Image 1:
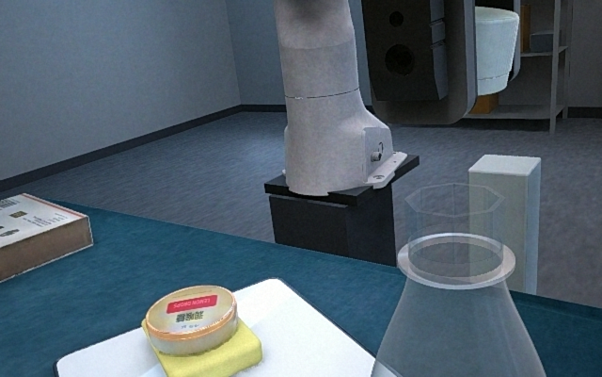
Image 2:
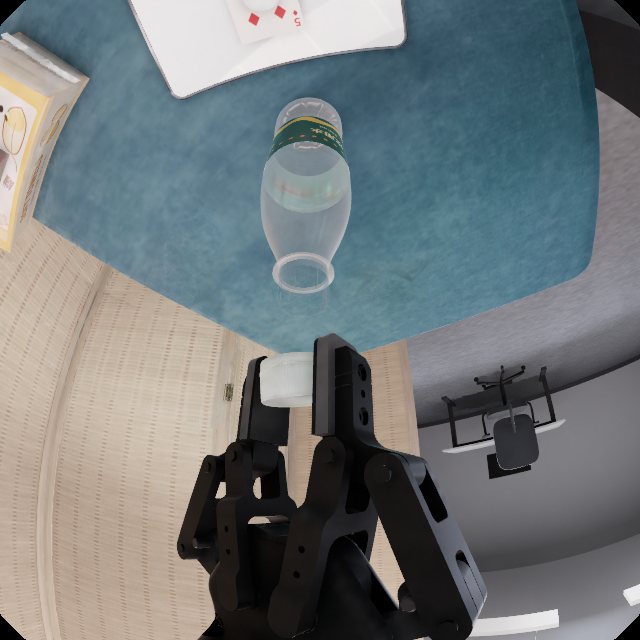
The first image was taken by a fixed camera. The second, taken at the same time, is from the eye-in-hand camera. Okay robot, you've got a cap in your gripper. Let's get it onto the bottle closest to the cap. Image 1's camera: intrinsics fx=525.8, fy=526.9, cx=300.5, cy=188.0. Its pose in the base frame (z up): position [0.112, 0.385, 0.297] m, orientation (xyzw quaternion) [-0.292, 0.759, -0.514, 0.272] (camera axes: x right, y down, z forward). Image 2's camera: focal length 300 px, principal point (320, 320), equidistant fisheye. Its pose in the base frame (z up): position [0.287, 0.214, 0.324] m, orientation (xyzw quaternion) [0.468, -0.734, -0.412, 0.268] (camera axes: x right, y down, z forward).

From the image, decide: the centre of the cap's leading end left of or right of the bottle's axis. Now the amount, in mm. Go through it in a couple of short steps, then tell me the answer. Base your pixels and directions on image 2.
Leading end at (297, 362), bottle at (302, 303)
Gap along the axis ≈ 31.1 mm
Pushed straight on, it lands at (299, 301)
Its miss has a component of 3.2 px left
Scale that way ≈ 2.13 px/mm
Offset = 3.2 / 2.13 = 1.5 mm
=> 1.5 mm left
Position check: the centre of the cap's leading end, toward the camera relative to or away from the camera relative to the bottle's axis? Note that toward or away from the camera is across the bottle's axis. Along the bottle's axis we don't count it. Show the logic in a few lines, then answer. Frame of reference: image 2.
Image 2: leading end at (297, 362), bottle at (302, 303)
Image 1: leading end at (441, 80), bottle at (453, 198)
Let g be the gap along the axis, d the offset away from image 2's camera, and s the offset to the right in image 2
s ≈ -1.5 mm
In image 2 it looks 24.6 mm out along the axis: 0.83 g + 0.56 d = 24.6
In image 1 it looks 29.3 mm out along the axis: 0.93 g - 0.31 d + 0.18 s = 29.3
Solving: g = 31.1 mm, d = -2.1 mm
=> Toward
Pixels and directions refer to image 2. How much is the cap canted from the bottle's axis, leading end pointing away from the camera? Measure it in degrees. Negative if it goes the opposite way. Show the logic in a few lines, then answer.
If it were straight, the cap would be seen about 67° from end-on
It's seen about 74° from end-on
Its rear end leans 74 - 67 = 7° away from the camera, so its leading end points toward the camera
=> -7
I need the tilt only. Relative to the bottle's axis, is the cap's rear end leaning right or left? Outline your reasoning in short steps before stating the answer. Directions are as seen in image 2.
Leading end at (297, 362)
10 mm back along its center line: (298, 386)
If it were straight, that would be at (296, 385)
The difference has a component of 2.1 px right
At about 2.48 px/mm, that's 2.1 / 2.48 = 0.8 mm
Its rear end leans asin(0.8 / 10) = 5° that way, so its leading end points left
=> Right
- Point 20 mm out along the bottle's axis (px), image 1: (451, 124)
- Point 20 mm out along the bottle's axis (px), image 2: (301, 341)
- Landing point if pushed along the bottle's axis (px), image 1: (444, 197)
